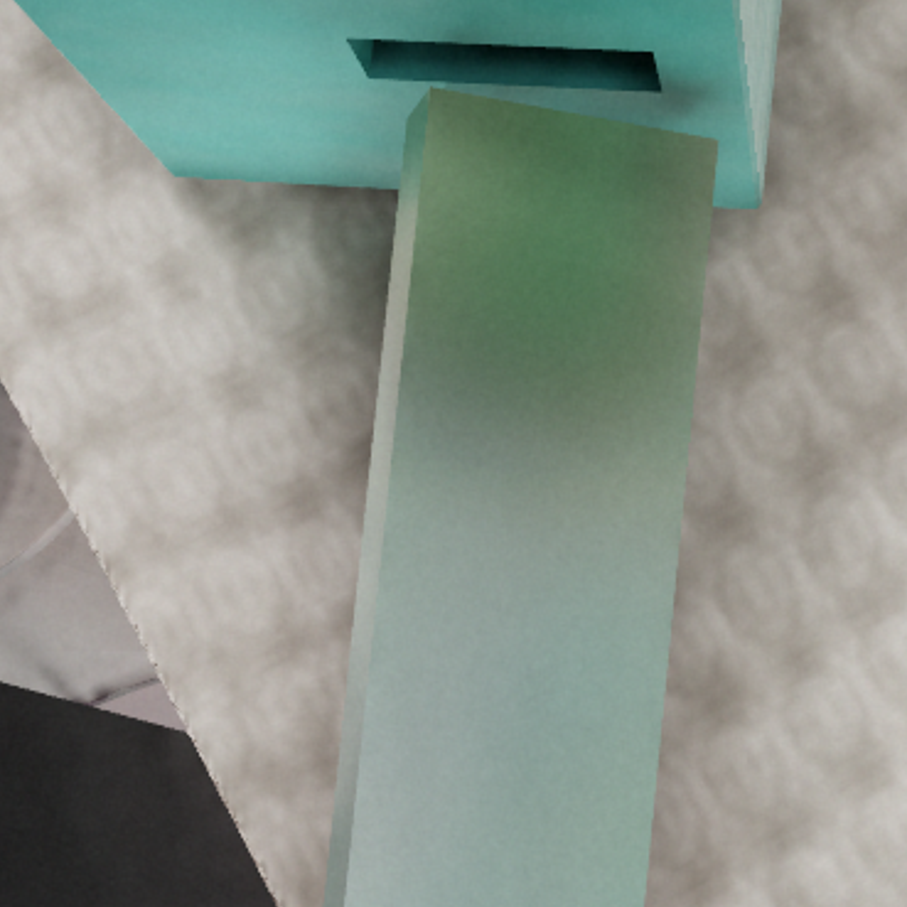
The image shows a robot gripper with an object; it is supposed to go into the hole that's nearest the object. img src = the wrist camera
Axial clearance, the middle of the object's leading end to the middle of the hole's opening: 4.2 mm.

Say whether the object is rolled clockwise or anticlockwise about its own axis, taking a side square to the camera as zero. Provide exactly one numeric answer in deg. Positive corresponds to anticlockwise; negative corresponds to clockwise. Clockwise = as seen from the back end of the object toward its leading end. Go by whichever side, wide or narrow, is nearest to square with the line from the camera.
-14

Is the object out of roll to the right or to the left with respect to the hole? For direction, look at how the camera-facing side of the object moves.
right

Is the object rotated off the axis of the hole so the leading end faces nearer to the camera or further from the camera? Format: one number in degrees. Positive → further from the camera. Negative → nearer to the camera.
0

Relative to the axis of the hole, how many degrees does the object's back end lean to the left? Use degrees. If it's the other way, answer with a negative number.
0
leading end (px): x=561, y=127
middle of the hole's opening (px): x=505, y=65
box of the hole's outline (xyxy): [345, 38, 662, 92]
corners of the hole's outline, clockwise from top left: x=345, y=38, x=653, y=51, x=662, y=92, x=368, y=78
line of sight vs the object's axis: 72 degrees
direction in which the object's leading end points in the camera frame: [0.11, -0.99, 0.10]
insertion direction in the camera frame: [0.11, -0.99, 0.11]
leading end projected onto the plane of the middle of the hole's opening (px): x=567, y=70
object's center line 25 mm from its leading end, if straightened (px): x=525, y=464
